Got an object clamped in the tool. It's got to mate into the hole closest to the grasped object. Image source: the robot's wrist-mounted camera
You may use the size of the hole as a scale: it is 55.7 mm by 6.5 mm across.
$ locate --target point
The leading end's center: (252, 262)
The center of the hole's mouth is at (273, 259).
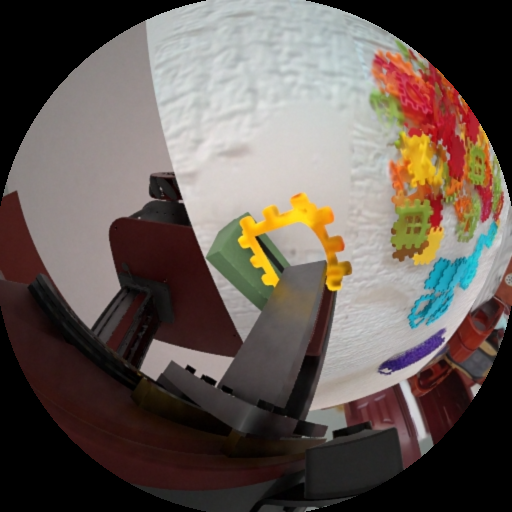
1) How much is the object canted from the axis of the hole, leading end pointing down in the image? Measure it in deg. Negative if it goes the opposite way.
-4.9

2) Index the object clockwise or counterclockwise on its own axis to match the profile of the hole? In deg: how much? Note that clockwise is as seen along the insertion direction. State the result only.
counterclockwise, 9.1°

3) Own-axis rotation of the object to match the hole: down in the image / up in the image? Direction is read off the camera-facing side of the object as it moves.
down

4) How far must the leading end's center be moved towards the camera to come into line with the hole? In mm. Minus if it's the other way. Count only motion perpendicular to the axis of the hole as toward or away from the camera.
-34.0

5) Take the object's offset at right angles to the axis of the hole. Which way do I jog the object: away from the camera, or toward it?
away
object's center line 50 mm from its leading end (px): (335, 243)
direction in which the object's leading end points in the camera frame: [-0.75, 0.19, 0.64]
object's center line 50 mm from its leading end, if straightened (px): (332, 234)
